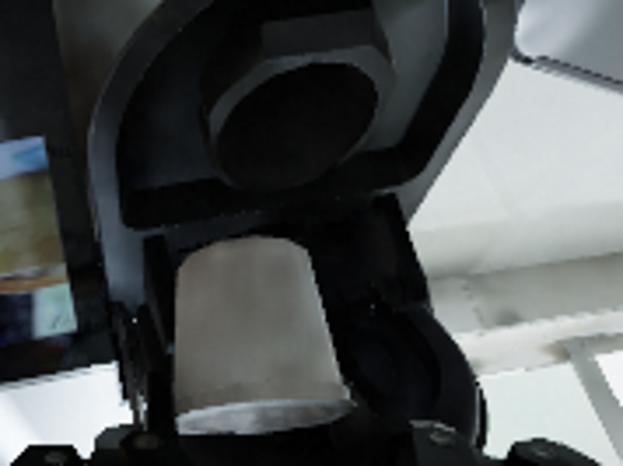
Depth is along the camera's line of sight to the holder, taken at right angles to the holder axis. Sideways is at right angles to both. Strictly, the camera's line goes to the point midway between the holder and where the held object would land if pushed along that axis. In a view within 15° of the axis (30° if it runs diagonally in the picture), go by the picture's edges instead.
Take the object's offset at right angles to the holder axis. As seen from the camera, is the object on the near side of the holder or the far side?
far

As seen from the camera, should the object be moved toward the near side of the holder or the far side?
near

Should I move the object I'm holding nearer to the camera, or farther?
I should move it nearer.

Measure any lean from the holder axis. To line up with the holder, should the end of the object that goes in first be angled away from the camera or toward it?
away

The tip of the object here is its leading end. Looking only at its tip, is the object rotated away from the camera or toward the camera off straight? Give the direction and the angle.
Toward the camera, 5.3°

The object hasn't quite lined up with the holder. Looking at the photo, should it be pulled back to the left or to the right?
It should be pulled back to the right.

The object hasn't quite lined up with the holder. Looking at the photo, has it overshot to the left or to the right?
It has overshot to the left.

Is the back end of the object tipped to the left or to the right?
left
